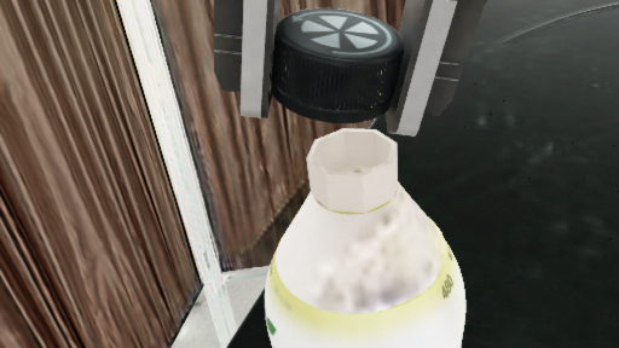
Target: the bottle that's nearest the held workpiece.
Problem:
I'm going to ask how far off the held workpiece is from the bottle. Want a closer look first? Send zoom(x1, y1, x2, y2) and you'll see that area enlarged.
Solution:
zoom(200, 10, 440, 250)
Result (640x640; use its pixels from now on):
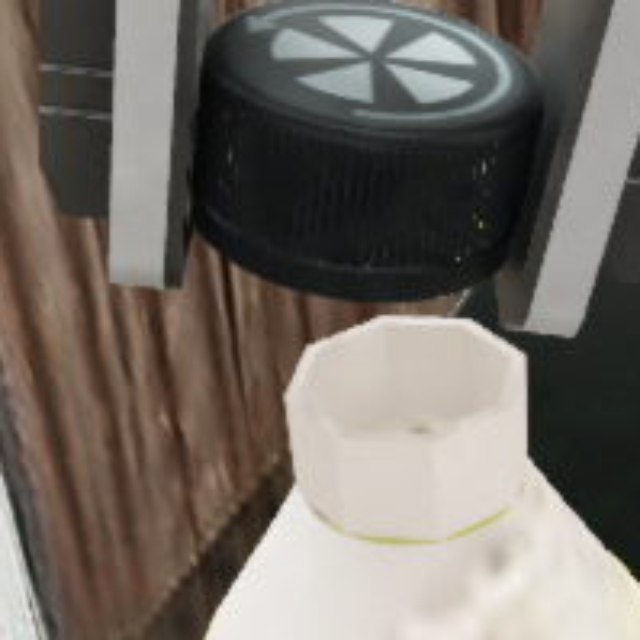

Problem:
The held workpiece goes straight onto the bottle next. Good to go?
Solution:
Not yet. Tilt the held workpiece's tail end 13 degrees to the left and 3 degrees away from the viewer, pivoting on its bottom. Move the held workpiece 4 mm to the right and 4 mm away from the viewer. Then push it straight on.

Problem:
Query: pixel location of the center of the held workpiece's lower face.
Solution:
[351, 215]

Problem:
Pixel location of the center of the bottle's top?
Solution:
[406, 374]

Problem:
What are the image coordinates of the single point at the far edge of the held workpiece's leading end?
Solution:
[347, 140]

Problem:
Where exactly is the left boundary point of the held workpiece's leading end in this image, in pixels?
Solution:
[187, 200]

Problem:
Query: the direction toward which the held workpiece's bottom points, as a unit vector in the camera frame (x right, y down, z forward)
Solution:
[-0.10, 0.79, 0.60]

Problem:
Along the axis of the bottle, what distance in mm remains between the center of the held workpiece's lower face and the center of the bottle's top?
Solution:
21 mm

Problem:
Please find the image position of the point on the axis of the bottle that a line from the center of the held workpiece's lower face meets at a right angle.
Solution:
[390, 194]

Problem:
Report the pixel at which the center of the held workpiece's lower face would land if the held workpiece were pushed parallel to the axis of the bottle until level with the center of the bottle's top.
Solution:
[370, 396]
